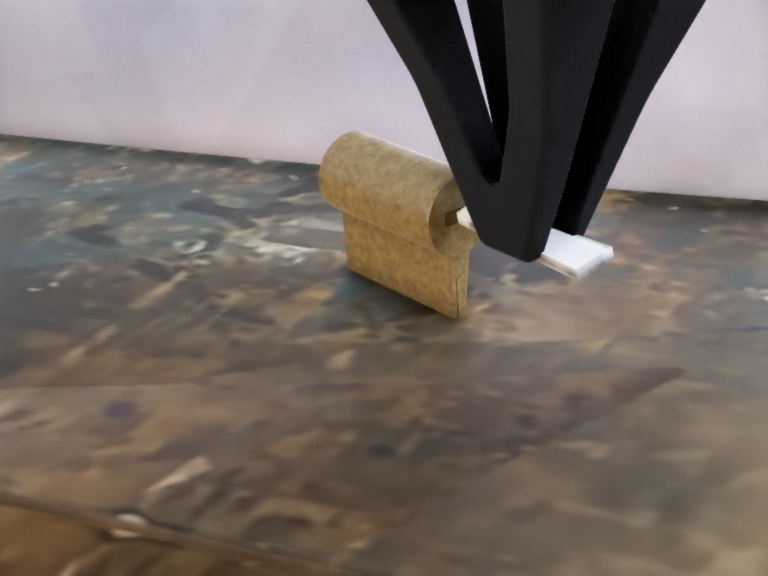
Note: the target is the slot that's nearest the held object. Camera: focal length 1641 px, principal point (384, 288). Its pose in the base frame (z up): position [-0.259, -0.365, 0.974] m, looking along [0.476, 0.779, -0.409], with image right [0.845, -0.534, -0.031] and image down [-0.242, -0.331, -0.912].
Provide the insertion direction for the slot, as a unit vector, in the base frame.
[-0.12, 0.99, 0.00]
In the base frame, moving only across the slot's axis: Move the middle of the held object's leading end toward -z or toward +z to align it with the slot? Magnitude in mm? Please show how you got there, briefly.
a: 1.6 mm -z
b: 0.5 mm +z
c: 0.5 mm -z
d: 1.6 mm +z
Move toward the bottom of the picture ≈ 1.1 mm, along [-0.51, -0.06, -0.86]
Move away from the viewer ≈ 1.3 mm, along [0.85, 0.10, -0.51]
z: 1.1 × -0.86 + 1.3 × -0.51 = -1.6 mm
Final answer: a
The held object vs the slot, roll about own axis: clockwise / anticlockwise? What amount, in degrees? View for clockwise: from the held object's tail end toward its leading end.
12° anticlockwise
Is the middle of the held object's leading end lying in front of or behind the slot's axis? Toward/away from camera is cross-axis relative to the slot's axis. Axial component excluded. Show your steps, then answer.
Leading end at (464, 210), slot at (461, 214)
Gap along the axis ≈ 1.7 mm
Pushed straight in, it lands at (459, 207)
Its miss has a component of 4.5 px toward the viewer
Scale that way ≈ 3.56 px/mm
Offset = 4.5 / 3.56 = 1.3 mm
Final answer: In front
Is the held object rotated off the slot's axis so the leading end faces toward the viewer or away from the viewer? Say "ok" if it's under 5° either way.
ok
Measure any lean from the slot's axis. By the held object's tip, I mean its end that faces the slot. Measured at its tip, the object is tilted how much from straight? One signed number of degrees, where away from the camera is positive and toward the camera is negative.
+4°
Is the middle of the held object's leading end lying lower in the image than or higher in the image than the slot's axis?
Higher
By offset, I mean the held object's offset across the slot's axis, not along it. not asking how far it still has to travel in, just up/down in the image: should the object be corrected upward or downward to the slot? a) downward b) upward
a
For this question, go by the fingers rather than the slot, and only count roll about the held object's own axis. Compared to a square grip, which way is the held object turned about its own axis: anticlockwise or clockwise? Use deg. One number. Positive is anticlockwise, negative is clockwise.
11
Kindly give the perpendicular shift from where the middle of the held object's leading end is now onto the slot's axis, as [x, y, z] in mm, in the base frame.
[0.5, 0.1, -1.6]
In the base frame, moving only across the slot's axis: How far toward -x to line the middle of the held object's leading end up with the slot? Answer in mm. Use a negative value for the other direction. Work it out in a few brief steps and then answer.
Move toward the bottom of the picture ≈ 1.1 mm, along [-0.51, -0.06, -0.86]
Move away from the viewer ≈ 1.3 mm, along [0.85, 0.10, -0.51]
x: 1.1 × -0.51 + 1.3 × 0.85 = 0.5 mm
Final answer: -0.5
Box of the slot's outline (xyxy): [444, 202, 477, 227]
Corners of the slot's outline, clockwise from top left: (444, 212), (477, 202), (477, 216), (444, 227)
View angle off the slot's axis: 46°
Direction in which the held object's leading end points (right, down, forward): [-0.58, -0.29, 0.76]
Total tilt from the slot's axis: 4°
